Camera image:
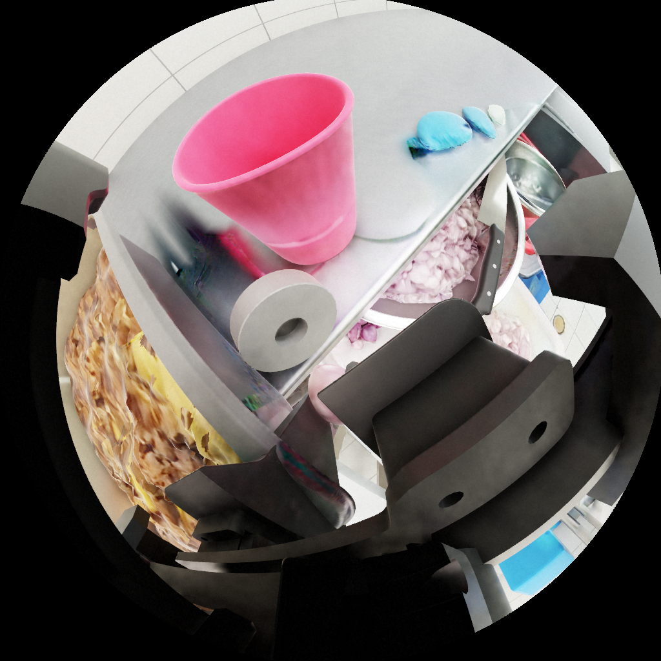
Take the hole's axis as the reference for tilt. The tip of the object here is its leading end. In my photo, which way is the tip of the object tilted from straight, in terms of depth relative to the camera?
Away from the camera
